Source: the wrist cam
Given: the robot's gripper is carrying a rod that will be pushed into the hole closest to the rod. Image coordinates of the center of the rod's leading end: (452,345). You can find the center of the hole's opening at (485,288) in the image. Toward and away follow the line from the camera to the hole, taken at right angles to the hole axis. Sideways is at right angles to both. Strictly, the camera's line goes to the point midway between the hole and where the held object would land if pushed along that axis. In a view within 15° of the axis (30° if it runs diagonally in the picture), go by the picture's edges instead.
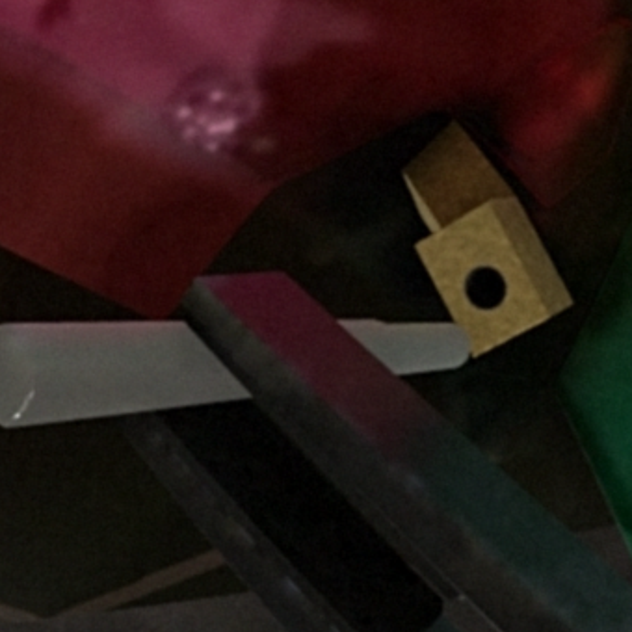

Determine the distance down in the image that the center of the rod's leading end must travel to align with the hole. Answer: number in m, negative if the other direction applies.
-0.0094
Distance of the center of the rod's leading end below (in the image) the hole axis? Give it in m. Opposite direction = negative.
0.0094
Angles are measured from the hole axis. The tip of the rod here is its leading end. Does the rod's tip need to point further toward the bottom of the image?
No
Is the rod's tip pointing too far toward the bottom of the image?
Yes
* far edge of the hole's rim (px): (467,296)
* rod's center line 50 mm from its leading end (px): (337,353)
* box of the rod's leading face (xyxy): [432, 323, 472, 367]
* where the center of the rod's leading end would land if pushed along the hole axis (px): (491,326)
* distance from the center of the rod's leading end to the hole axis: 0.0097 m
